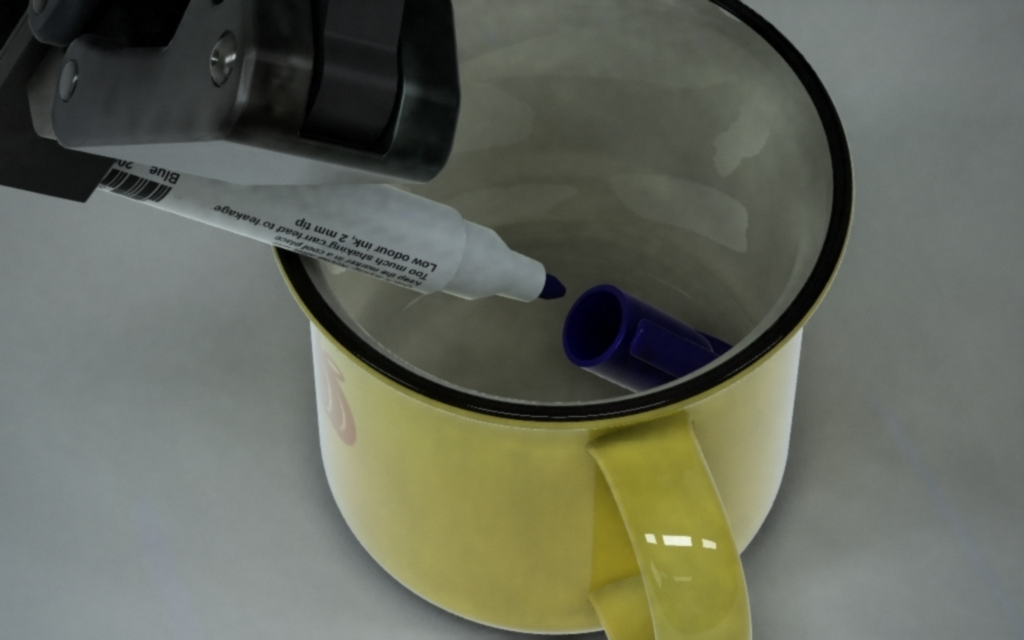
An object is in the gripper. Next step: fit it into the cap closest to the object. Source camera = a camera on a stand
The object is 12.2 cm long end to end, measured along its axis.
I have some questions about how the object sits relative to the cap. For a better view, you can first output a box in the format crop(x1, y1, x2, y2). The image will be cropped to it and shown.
crop(450, 160, 750, 460)
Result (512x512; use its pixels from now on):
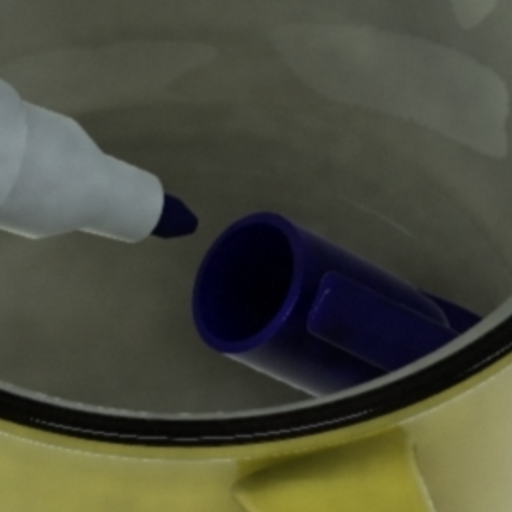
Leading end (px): [195, 226]
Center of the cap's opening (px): [245, 281]
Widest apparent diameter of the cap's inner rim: 126 px
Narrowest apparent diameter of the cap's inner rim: 85 px
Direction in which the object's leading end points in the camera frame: [0.75, 0.24, 0.61]
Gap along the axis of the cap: 15.6 mm
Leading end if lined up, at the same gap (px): [144, 232]
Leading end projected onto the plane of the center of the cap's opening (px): [296, 276]
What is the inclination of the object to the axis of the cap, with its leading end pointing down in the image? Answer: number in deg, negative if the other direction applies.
-6
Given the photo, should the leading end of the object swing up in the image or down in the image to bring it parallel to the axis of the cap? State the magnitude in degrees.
Down, 6°
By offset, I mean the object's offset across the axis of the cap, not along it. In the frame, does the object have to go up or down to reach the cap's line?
It has to go down in the frame.
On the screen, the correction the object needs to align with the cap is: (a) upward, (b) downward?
(b) downward
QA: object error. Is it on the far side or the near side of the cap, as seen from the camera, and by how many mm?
Near side, 6.4 mm
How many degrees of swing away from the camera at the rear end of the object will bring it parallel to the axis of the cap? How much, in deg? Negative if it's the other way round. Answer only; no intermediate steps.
-3
